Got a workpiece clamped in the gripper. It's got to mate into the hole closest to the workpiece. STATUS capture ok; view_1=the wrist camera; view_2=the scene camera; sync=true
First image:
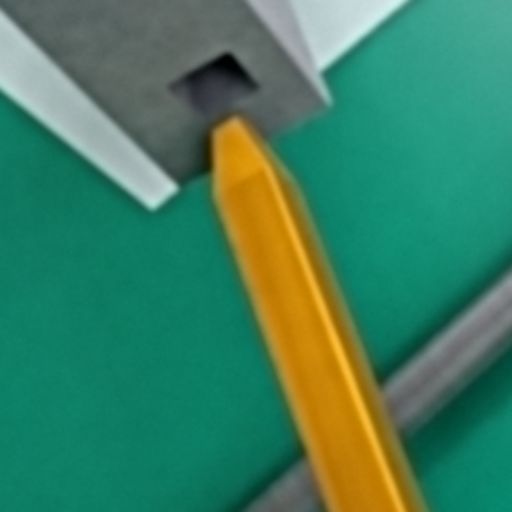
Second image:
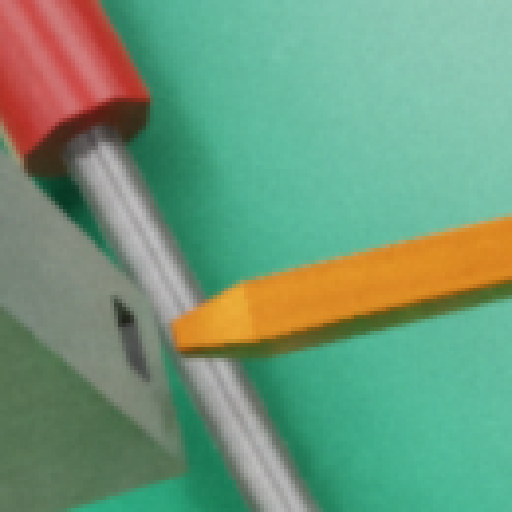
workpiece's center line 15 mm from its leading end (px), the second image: [369, 292]
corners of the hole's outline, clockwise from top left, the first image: [164, 85], [229, 49], [261, 88], [198, 122]
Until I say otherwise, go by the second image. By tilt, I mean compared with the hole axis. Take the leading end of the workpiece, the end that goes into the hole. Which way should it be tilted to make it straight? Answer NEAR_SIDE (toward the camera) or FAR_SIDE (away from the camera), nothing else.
FAR_SIDE
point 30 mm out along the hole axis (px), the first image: [326, 412]
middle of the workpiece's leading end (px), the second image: [174, 340]
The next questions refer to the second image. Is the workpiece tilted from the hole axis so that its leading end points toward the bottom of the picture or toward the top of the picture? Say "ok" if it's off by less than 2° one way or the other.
up
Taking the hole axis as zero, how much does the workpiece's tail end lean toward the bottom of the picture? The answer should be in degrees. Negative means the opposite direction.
4
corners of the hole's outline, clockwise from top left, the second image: [111, 293], [135, 316], [151, 386], [127, 364]
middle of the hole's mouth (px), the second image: [131, 340]
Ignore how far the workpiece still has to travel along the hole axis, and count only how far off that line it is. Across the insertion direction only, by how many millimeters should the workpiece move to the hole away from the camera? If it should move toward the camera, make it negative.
-1.8 mm
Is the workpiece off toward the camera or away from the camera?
away from the camera
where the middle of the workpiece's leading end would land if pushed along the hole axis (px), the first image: [222, 101]
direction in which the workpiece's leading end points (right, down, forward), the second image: [-0.97, 0.24, 0.01]
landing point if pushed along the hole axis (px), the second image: [140, 351]
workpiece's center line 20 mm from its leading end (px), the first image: [317, 352]
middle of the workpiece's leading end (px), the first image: [231, 127]
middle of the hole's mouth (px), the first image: [213, 87]
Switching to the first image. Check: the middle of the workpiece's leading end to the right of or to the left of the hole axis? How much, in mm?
0.3 mm right
